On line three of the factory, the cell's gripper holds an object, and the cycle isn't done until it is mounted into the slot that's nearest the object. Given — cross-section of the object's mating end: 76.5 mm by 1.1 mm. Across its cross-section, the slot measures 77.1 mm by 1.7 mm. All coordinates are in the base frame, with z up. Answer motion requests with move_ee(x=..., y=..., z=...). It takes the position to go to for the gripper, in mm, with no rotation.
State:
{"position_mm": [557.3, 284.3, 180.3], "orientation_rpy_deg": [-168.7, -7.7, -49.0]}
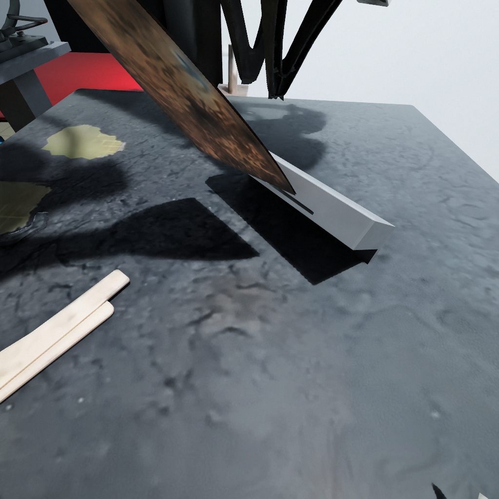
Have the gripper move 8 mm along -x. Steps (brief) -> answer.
Now at [557.3, 284.3, 180.3]
Move by [-8.0, 0.0, 0.0]
x: 557.3 - 8.0 = 549.3
y: 284.3 + 0.0 = 284.3
z: 180.3 + 0.0 = 180.3
So: move_ee(x=549.3, y=284.3, z=180.3)

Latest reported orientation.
[-168.7, -7.7, -49.0]
